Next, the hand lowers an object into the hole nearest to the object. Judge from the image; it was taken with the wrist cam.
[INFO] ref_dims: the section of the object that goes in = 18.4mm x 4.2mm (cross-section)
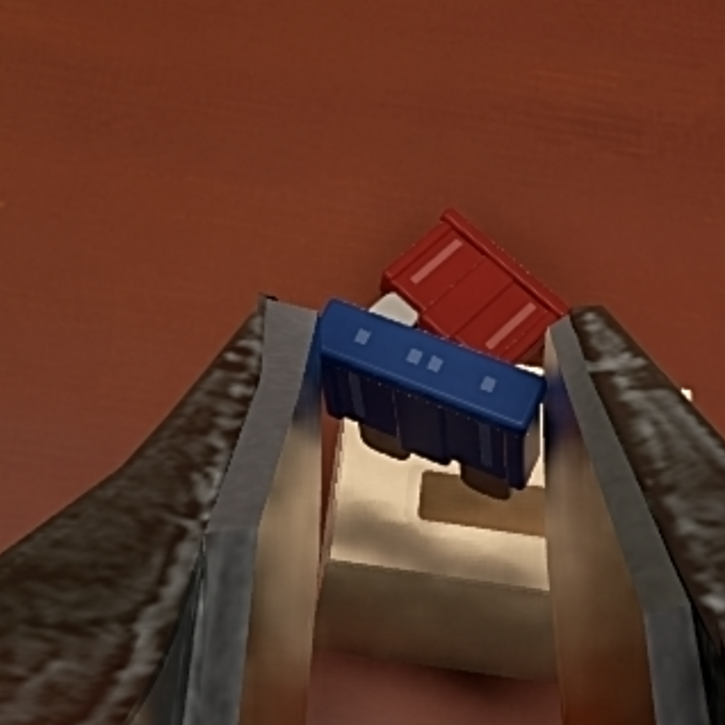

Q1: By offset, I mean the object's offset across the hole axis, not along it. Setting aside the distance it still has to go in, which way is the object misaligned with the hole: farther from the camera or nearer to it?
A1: Nearer
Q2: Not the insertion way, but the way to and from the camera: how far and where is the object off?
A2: 7 mm too close to the camera
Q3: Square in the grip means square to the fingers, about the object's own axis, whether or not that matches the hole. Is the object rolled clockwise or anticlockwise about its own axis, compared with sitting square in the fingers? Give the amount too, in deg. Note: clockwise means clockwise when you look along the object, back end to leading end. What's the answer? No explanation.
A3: 25 deg clockwise
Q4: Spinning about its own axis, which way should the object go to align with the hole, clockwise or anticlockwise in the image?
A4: It should go anticlockwise.
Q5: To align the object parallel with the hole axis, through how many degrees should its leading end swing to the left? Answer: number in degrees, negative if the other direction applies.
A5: 10
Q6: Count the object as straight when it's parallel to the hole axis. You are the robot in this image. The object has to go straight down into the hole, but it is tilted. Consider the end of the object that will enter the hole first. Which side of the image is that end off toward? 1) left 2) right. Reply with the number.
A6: 2
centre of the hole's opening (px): (519, 508)
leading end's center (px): (436, 472)
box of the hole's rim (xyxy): [416, 468, 619, 548]
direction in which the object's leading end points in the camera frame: [0.05, 0.65, 0.76]
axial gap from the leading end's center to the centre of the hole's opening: 16 mm
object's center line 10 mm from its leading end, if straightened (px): (451, 418)
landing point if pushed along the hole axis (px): (415, 547)
